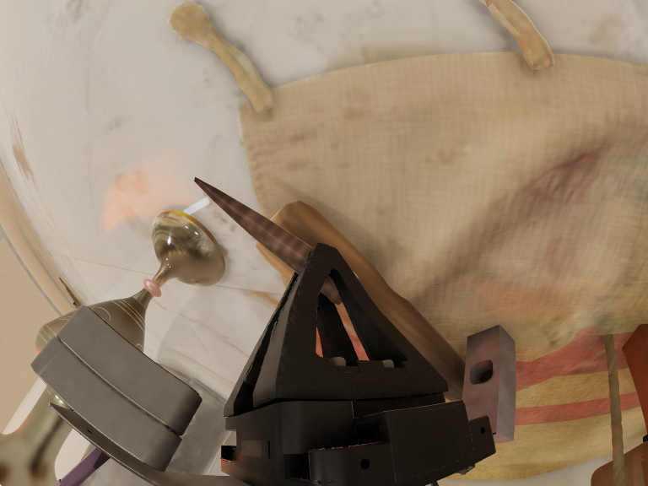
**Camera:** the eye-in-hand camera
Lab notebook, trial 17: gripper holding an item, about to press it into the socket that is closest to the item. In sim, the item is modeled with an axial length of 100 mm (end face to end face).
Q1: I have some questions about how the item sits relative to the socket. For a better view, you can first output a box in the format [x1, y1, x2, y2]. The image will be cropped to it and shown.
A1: [120, 60, 520, 460]
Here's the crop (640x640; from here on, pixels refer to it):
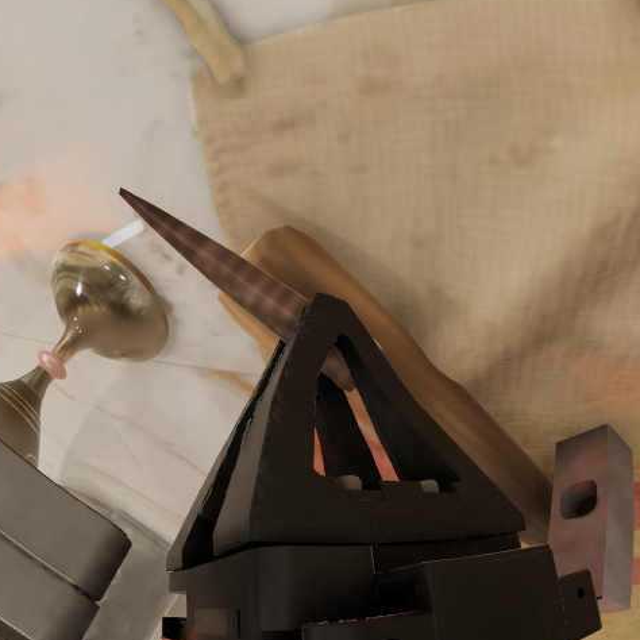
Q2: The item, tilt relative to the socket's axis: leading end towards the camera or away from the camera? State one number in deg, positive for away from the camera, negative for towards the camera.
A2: -10
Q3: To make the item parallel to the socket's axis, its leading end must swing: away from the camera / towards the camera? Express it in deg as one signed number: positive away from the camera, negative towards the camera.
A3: 10
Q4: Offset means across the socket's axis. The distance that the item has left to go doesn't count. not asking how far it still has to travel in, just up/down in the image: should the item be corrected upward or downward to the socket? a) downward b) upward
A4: b
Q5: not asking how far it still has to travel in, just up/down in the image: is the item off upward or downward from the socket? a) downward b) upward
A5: a
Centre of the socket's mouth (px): [578, 499]
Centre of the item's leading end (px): [365, 369]
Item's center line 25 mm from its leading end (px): [300, 323]
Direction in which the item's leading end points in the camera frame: [0.81, 0.58, 0.02]
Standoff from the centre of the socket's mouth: 119 mm
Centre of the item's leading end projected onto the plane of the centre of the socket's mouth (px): [563, 519]
